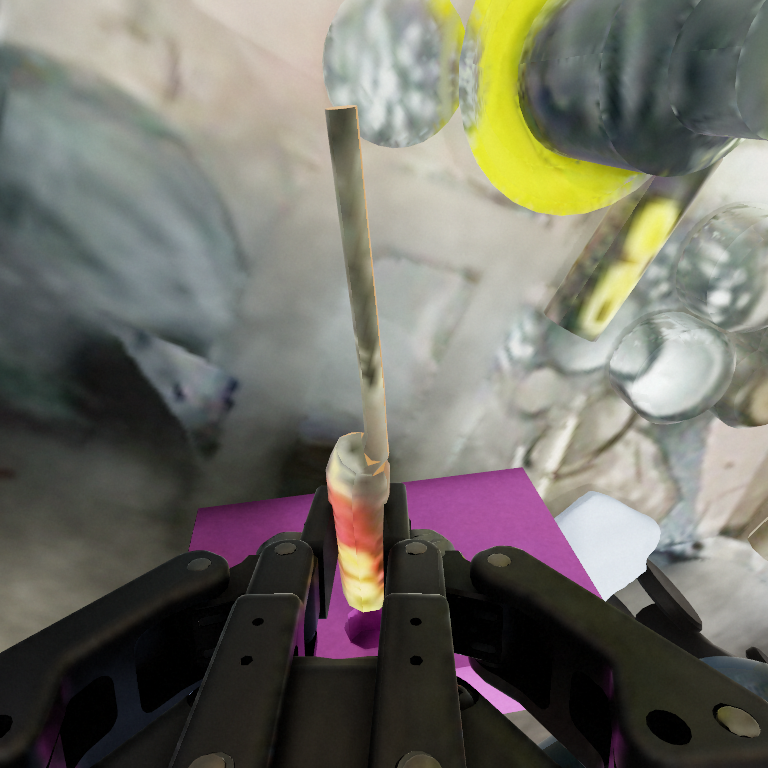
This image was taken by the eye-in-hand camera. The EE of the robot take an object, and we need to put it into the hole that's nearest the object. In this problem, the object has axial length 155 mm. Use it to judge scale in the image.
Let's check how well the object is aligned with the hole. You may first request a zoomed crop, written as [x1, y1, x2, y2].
[270, 460, 570, 760]
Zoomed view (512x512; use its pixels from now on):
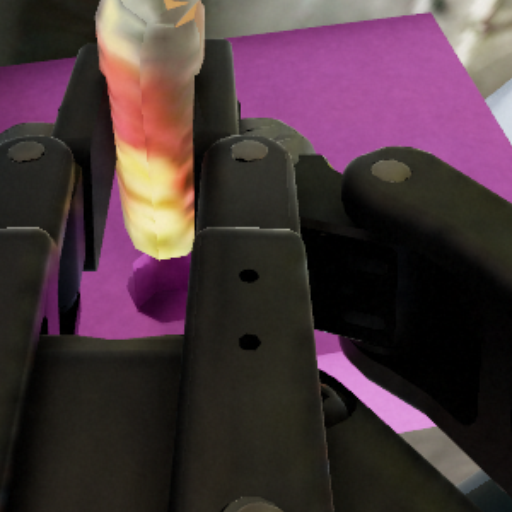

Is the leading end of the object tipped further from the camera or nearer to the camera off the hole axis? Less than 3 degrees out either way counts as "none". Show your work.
Leading end at [167, 219]
50 mm back along its center line: [151, 67]
If it were straight, that would be at [154, 37]
The difference has a component of 27.4 px nearer to the camera
At about 3.77 px/mm, that's 27.4 / 3.77 = 7.3 mm
Its tail end leans asin(7.3 / 50) = 8° that way, so its leading end points further from the camera
Answer: Further

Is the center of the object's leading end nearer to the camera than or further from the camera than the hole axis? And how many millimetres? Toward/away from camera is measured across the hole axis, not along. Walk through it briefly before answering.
Leading end at [167, 219], hole at [170, 281]
Gap along the axis ≈ 23.8 mm
Pushed straight in, it lands at [172, 289]
Its miss has a component of 8.3 px nearer to the camera
Scale that way ≈ 4.01 px/mm
Offset = 8.3 / 4.01 = 2.1 mm
Answer: 2.1 mm nearer
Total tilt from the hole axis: 8 degrees
